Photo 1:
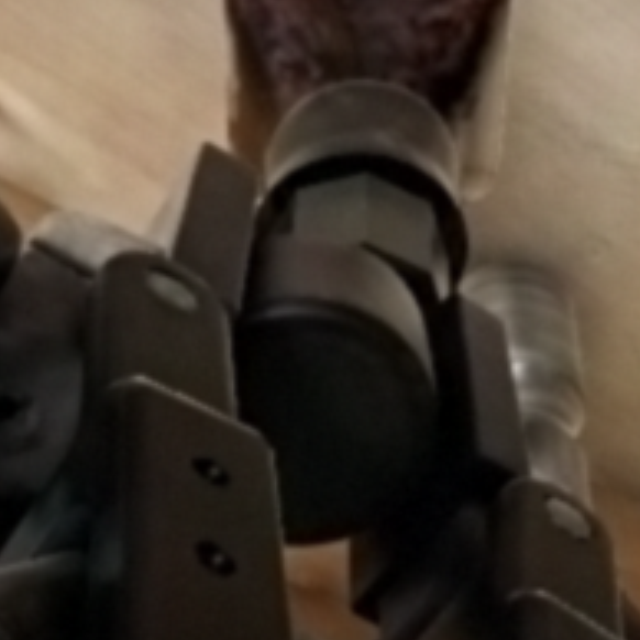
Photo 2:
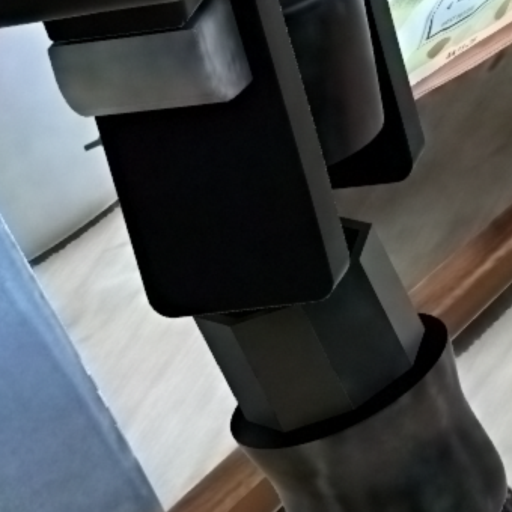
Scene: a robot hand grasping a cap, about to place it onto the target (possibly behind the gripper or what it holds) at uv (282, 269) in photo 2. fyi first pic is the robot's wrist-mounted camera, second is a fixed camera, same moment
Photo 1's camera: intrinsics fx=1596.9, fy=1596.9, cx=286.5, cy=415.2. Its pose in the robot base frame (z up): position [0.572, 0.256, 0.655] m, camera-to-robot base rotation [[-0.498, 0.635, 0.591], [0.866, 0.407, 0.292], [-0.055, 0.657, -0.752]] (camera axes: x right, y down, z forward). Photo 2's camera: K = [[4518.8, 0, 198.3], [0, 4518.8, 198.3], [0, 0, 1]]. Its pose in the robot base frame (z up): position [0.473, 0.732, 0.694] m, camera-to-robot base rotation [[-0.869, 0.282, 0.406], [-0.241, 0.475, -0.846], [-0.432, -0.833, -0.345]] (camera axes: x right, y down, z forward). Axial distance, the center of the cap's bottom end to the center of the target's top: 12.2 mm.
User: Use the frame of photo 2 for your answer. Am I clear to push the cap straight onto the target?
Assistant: Not yet. Swing the cap's back end 13° left, pivoting on its leading end. Move the cap 5 mm left and 6 mm towards the camera. Then push it straight on.
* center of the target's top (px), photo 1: (353, 322)
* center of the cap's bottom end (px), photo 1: (300, 350)
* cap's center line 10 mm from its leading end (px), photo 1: (300, 393)
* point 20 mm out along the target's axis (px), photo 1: (349, 439)
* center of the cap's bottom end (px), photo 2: (265, 141)
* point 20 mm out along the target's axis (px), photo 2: (203, 117)
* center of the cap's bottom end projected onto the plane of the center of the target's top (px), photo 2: (312, 232)
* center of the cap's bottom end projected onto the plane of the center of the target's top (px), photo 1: (306, 282)
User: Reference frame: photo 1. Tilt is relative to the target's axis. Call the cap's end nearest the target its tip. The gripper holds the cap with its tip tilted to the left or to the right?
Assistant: The tip is tilted to the left.
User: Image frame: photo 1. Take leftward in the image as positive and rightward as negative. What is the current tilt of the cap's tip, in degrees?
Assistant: 2°
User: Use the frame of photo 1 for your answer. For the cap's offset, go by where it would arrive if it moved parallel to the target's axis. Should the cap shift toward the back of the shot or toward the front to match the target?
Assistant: Toward the back
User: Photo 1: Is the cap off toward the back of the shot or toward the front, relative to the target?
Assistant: Toward the front
